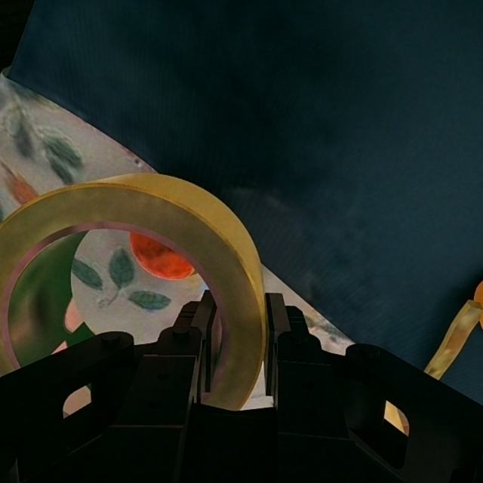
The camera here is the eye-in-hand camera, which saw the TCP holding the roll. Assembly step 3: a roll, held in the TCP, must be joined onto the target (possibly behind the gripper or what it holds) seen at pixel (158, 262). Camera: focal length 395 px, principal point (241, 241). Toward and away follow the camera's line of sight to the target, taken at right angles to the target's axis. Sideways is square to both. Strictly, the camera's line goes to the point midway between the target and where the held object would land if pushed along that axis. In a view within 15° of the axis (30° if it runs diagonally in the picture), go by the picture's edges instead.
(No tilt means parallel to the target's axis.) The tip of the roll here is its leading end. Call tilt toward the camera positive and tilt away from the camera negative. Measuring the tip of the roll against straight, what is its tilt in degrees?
-24.4°
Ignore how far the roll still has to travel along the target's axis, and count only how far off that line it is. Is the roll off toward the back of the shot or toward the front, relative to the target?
Toward the front
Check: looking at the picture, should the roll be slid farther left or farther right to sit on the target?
Farther left
